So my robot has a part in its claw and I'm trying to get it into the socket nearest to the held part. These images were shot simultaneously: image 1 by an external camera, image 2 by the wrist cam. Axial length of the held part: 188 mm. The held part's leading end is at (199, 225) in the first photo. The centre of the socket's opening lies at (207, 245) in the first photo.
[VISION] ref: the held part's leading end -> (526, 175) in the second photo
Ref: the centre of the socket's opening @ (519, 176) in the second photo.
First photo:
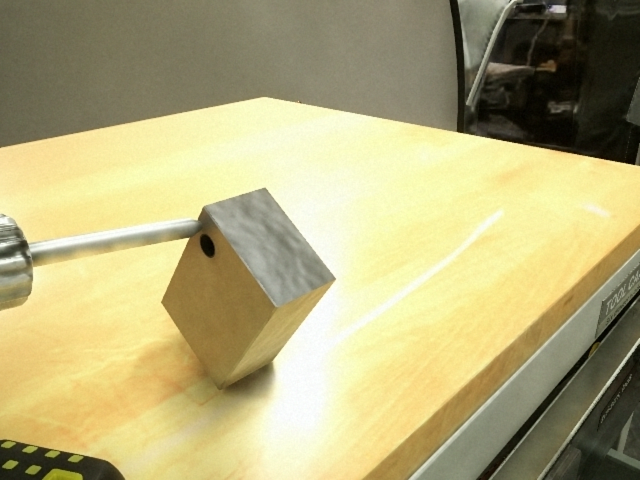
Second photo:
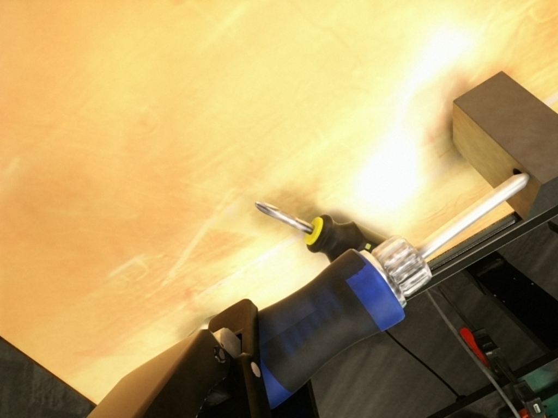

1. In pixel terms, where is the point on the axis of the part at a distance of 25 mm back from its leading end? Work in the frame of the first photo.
(129, 236)
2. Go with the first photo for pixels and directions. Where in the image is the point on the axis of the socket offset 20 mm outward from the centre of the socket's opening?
(153, 265)
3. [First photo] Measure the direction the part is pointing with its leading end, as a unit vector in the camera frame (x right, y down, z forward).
[0.68, -0.14, 0.72]
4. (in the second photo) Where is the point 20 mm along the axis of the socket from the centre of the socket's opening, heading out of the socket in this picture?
(477, 199)
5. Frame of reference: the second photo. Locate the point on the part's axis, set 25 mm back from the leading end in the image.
(477, 209)
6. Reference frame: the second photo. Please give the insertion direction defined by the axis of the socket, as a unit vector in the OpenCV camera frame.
[0.84, -0.52, -0.16]
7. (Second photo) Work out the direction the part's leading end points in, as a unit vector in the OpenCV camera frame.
[0.82, -0.58, -0.02]
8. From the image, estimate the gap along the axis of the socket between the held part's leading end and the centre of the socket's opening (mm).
0.4
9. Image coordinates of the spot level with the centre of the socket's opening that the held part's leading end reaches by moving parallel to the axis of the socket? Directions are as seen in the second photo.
(527, 175)
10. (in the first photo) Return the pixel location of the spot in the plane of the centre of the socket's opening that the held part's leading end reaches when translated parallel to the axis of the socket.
(200, 225)
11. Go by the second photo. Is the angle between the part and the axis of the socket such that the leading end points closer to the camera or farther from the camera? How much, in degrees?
7° farther
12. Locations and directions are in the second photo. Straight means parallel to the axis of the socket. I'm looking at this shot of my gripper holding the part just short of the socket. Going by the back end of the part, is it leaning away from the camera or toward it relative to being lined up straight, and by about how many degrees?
Toward the camera, 7°
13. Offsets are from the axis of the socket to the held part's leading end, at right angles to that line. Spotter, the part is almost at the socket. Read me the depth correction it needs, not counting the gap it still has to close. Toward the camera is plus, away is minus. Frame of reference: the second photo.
-6.7 mm
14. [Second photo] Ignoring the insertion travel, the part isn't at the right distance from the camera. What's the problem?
It's too close to the camera.
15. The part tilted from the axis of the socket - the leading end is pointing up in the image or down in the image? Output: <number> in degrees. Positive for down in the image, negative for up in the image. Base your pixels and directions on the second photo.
-6
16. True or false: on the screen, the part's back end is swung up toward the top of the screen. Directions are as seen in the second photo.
False
